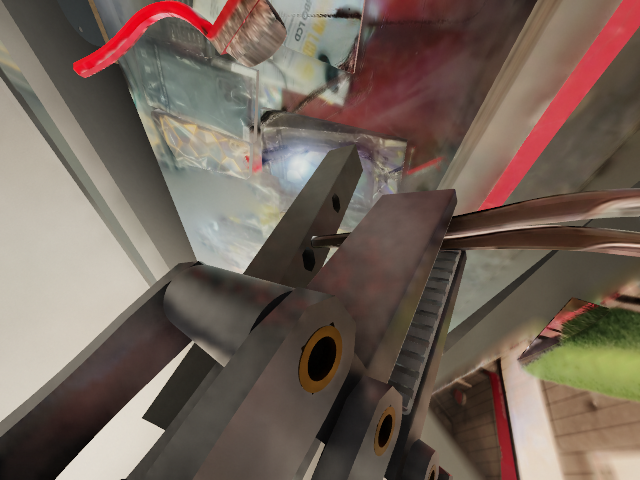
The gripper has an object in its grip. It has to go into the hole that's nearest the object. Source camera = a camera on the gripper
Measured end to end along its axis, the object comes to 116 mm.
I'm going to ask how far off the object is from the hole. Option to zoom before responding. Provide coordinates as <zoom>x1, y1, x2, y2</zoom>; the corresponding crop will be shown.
<zoom>250, 200, 360, 310</zoom>
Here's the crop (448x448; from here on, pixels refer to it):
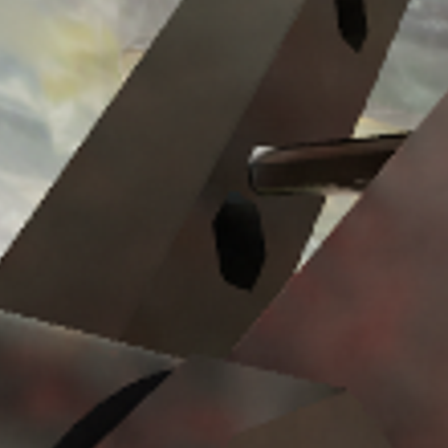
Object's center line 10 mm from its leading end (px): (339, 167)
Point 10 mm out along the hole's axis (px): (325, 238)
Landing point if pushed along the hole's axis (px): (246, 172)

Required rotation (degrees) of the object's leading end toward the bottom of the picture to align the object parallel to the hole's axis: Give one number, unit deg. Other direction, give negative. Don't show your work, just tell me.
+1

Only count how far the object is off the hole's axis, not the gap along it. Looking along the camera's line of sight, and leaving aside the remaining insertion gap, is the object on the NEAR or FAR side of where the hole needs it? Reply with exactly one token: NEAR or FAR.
FAR

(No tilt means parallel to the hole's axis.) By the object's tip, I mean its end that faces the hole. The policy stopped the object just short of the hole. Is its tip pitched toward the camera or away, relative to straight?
Its tip is pitched away from the camera.
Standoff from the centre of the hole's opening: 2 mm
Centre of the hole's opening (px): (240, 241)

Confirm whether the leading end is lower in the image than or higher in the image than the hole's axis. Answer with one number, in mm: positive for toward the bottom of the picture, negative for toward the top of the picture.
-7

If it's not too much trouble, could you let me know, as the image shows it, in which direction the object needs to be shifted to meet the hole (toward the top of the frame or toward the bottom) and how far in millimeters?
Toward the bottom of the frame, 7 mm
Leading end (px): (259, 172)
